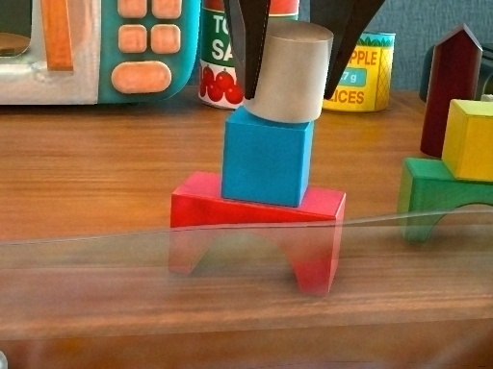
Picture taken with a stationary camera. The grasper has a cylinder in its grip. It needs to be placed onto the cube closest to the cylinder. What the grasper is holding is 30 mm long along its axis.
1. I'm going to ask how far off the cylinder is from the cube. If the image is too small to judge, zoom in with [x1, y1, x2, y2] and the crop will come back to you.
[170, 0, 390, 220]
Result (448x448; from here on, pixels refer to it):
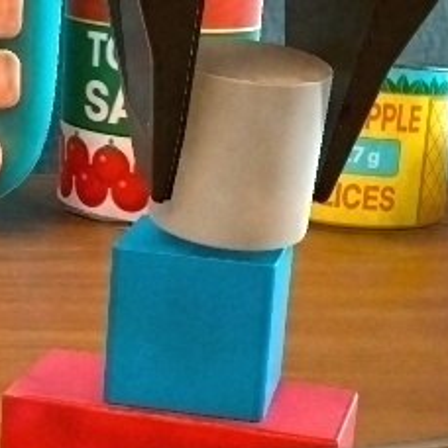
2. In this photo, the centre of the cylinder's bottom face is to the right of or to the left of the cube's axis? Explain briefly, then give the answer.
Lower end at [226, 221], cube at [205, 237]
Gap along the axis ≈ 3.1 mm
Pushed straight on, it lands at [225, 238]
Its miss has a component of 19.2 px to the right
Scale that way ≈ 5.59 px/mm
Offset = 19.2 / 5.59 = 3.4 mm
Final answer: right
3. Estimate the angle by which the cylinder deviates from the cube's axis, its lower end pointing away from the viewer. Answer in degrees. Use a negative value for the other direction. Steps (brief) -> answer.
If it were straight, the cylinder would be seen about 77° from end-on
It's seen about 70° from end-on
Its rear end leans 77 - 70 = 7° toward the viewer, so its lower end points away from the viewer
Final answer: 7
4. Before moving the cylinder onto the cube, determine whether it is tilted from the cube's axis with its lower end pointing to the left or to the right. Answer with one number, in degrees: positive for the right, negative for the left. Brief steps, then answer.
Lower end at [226, 221]
20 mm back along its center line: [242, 114]
If it were straight, that would be at [236, 110]
The difference has a component of 6.3 px to the right
At about 5.74 px/mm, that's 6.3 / 5.74 = 1.1 mm
Its rear end leans asin(1.1 / 20) = 3° that way, so its lower end points to the left
Final answer: -3
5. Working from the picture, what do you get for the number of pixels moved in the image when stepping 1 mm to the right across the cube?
5.6
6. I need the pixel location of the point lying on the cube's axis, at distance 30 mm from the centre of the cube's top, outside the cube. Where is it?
[219, 70]
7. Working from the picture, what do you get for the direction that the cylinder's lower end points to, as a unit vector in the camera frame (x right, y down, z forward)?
[-0.12, 0.90, 0.43]
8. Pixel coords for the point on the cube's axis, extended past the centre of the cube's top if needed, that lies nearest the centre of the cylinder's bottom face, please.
[207, 220]
